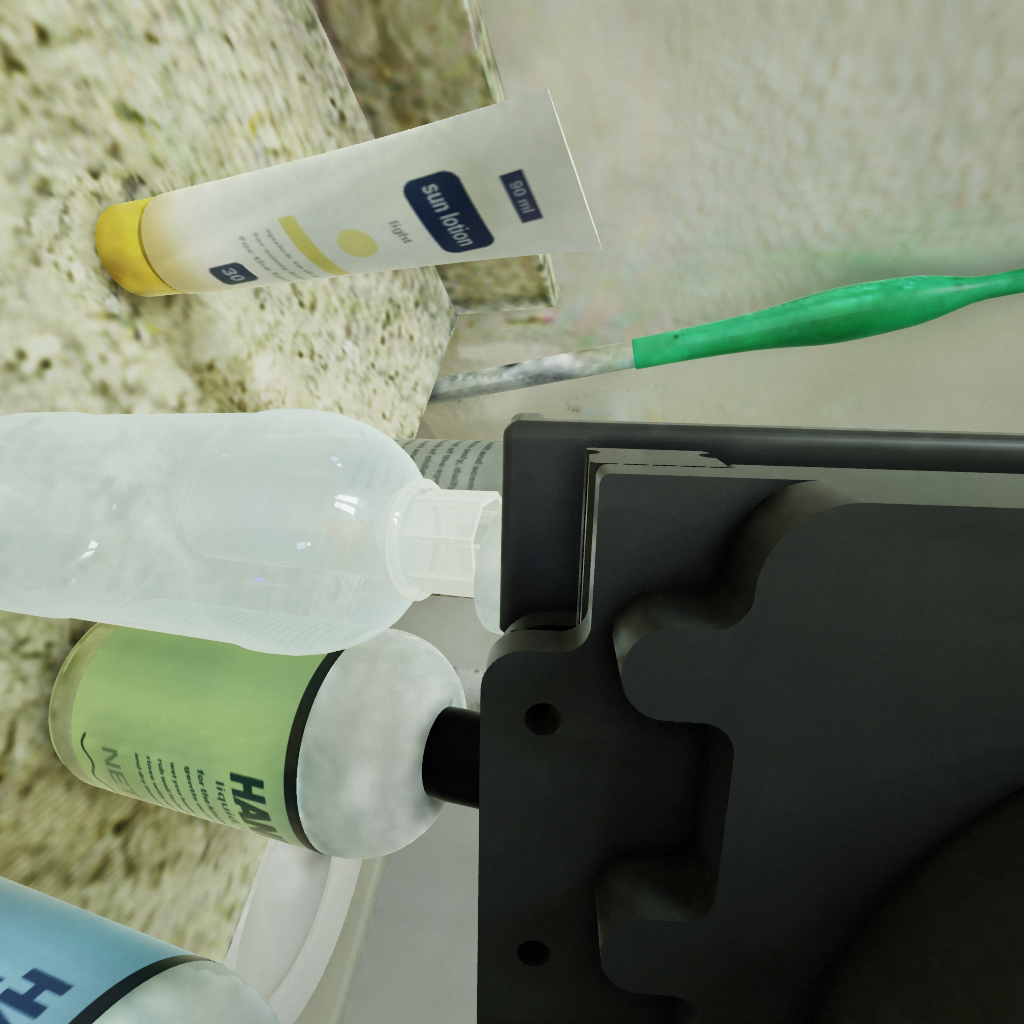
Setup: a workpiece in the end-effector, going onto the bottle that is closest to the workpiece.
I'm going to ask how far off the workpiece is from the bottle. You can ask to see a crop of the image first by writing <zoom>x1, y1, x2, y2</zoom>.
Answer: <zoom>370, 470, 600, 700</zoom>
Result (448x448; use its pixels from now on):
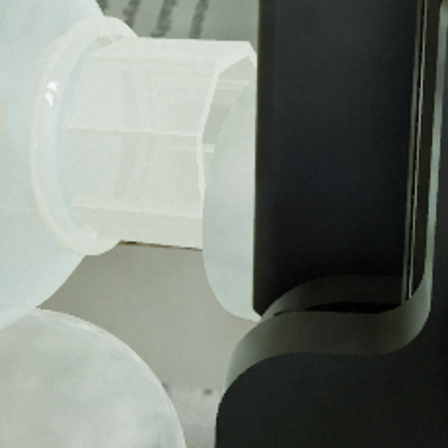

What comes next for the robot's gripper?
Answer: Tilt the workpiece's back end 6° up in the image and 7° farther from the camera, pivoting on its leading end. Move the workpiece 4.4 mm up in the image. Then push it straight on.
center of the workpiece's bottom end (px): (271, 187)
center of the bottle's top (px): (239, 145)
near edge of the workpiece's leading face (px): (204, 182)
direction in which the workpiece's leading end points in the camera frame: [-0.87, -0.14, 0.47]
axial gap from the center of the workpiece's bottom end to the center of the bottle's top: 4.4 mm
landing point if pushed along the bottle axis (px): (233, 184)
